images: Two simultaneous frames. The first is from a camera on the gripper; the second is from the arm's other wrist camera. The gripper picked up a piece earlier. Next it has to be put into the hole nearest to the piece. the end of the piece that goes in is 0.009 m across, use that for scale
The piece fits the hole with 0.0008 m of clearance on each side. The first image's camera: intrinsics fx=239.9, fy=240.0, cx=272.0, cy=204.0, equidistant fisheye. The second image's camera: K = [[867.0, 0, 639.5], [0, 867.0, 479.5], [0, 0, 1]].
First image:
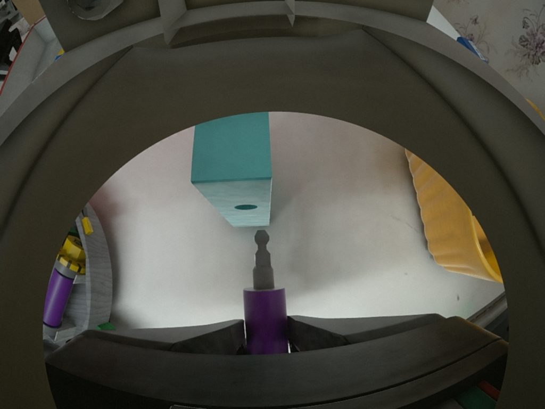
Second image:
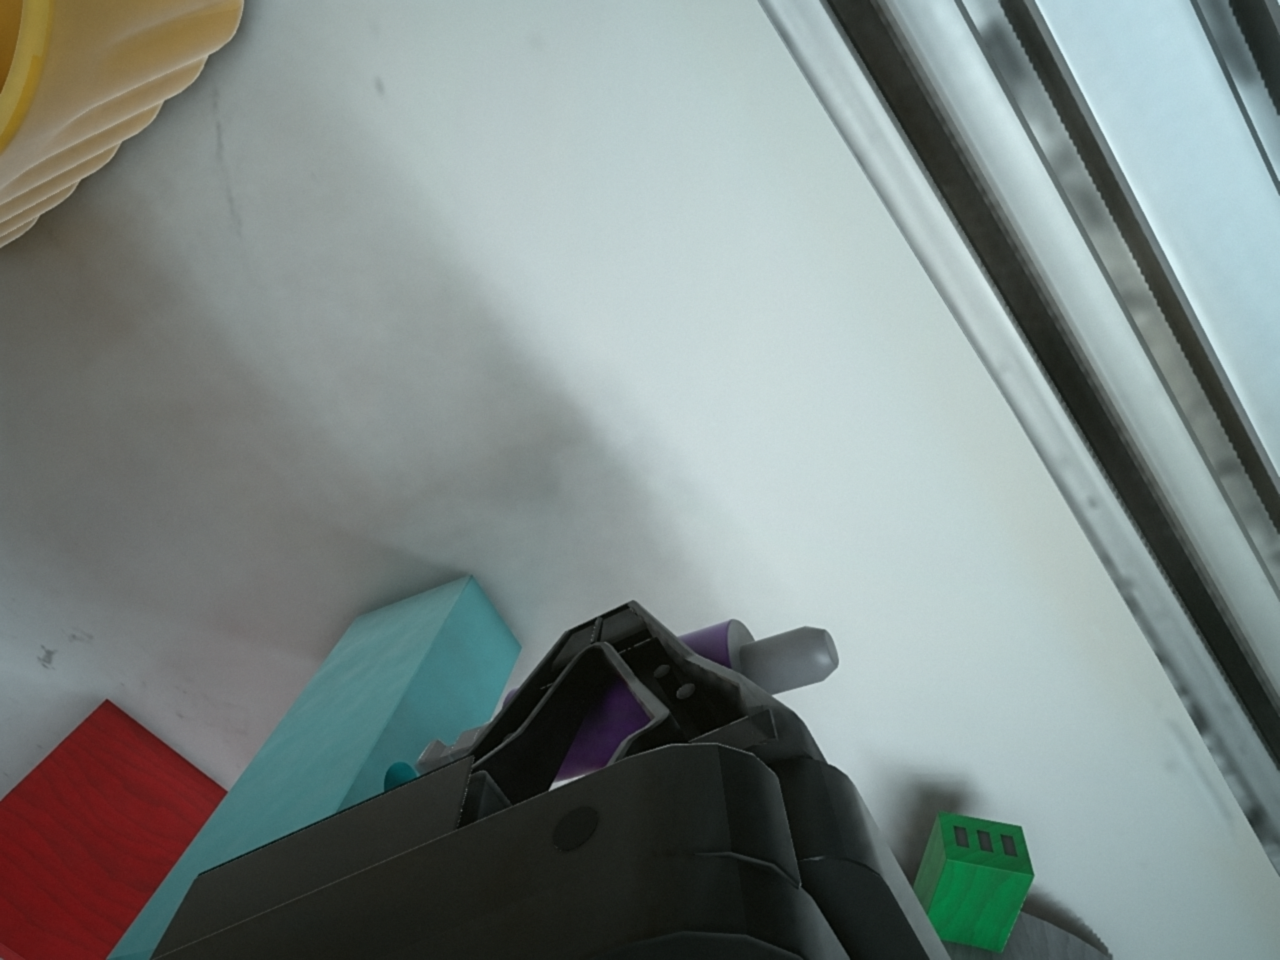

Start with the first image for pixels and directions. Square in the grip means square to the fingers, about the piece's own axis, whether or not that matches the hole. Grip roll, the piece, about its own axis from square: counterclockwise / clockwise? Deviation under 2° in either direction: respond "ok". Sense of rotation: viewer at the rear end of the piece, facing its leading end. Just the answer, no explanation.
clockwise

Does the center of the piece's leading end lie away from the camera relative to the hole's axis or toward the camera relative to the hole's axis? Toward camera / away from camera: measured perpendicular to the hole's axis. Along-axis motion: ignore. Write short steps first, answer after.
The first image: leading end at [260, 230], hole at [245, 207]
The second image: leading end at [421, 767], hole at [402, 788]
Let g be the gap along the axis, d the offset away from the first image's camera, and s the offset to the right in the first image
s ≈ 6.3 mm
In the first image it looks 9.9 mm out along the axis: 0.98 g + 0.22 d - 0.01 s = 9.9
In the second image it looks -2.9 mm across the axis (down is positive): -0.58 d - 0.81 s = -2.9
Solving: g = 11.0 mm, d = -3.8 mm
=> toward

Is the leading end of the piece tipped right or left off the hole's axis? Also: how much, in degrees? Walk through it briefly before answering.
Leading end at [260, 230]
50 mm back along its center line: [267, 343]
If it were straight, that would be at [266, 343]
The difference has a component of 0.5 px right
At about 2.33 px/mm, that's 0.5 / 2.33 = 0.2 mm
Its rear end leans asin(0.2 / 50) = 0° that way
=> 0°
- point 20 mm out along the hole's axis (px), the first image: [247, 251]
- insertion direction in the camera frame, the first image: [-0.05, -0.97, 0.23]
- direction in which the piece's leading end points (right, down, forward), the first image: [-0.05, -0.97, 0.23]
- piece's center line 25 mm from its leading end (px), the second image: [528, 736]
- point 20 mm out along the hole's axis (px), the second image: [482, 766]
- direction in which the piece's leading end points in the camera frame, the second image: [-0.87, 0.34, 0.35]
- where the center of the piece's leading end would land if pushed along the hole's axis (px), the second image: [376, 779]
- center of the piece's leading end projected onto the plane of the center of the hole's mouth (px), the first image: [259, 204]
